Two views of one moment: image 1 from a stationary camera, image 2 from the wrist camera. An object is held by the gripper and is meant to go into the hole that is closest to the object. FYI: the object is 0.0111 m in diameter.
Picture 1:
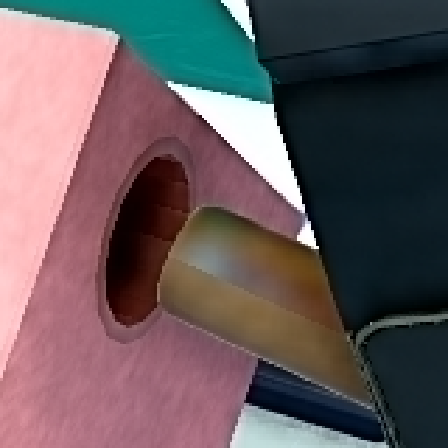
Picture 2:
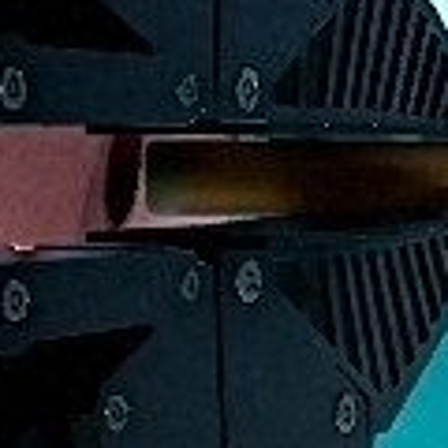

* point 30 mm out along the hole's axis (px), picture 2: (320, 198)
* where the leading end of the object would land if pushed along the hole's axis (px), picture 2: (124, 175)
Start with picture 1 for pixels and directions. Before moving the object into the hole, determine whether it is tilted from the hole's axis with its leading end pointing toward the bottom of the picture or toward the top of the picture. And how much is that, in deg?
10° up
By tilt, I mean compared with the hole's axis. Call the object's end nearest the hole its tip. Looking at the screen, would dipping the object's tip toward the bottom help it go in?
Yes
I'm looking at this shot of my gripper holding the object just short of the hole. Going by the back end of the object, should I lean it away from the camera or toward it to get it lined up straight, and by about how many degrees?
Toward the camera, 12°
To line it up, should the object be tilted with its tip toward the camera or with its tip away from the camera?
Tilt it 12° with its tip away from the camera.
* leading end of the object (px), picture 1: (177, 253)
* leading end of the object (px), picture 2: (145, 178)
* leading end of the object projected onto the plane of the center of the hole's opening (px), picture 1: (145, 244)
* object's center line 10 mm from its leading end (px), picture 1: (275, 298)
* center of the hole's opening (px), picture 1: (149, 240)
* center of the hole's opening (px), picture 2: (124, 170)
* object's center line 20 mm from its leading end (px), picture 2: (278, 177)
